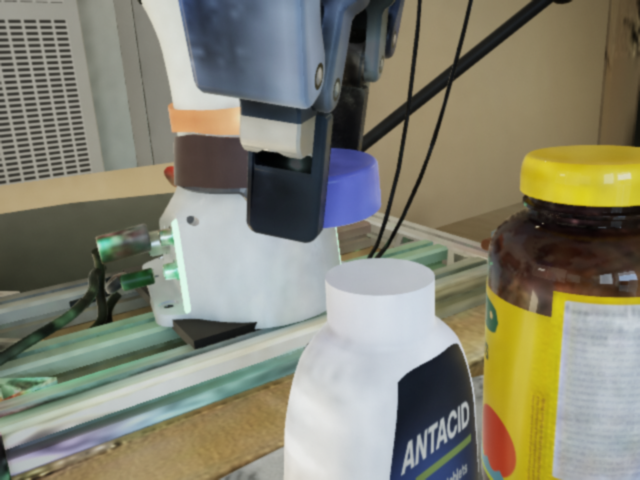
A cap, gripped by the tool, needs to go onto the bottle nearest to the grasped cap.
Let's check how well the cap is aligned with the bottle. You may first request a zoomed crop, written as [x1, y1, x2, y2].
[150, 80, 480, 410]
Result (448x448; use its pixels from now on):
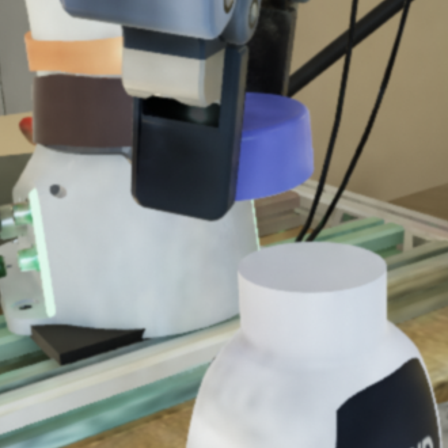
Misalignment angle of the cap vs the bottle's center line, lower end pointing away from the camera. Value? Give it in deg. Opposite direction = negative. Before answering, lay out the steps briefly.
Lower end at (230, 172)
10 mm back along its center line: (227, 132)
If it were straight, that would be at (227, 131)
The difference has a component of 0.8 px nearer to the camera
At about 0.8 px/mm, that's 0.8 / 0.8 = 1.0 mm
Its top leans asin(1.0 / 10) = 6° that way, so its lower end points further from the camera
So: 6
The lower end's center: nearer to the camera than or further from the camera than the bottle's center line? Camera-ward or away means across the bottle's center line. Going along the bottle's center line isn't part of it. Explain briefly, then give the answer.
Lower end at (230, 172), bottle at (311, 264)
Gap along the axis ≈ 21.9 mm
Pushed straight on, it lands at (235, 258)
Its miss has a component of 8.6 px further from the camera
Scale that way ≈ 1.41 px/mm
Offset = 8.6 / 1.41 = 6.1 mm
So: Further
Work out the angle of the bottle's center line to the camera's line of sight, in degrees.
70
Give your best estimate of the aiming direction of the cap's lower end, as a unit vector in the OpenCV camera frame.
[0.06, 0.92, 0.39]
